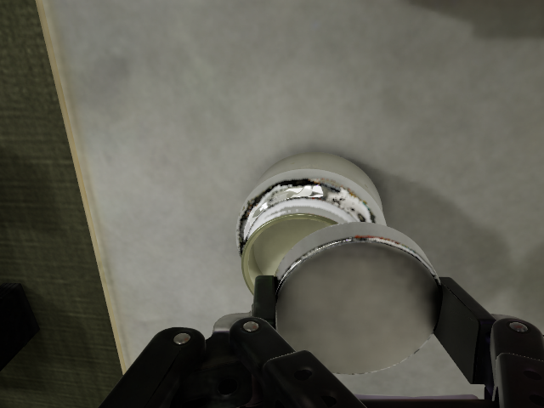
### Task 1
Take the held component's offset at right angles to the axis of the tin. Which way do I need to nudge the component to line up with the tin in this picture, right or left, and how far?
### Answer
Left, 21.0 mm
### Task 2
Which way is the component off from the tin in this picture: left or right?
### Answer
right
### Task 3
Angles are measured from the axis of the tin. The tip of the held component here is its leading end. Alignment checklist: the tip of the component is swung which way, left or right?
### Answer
left
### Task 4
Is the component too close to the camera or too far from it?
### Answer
Too close
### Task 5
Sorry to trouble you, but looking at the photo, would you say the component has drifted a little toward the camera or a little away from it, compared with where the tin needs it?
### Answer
toward
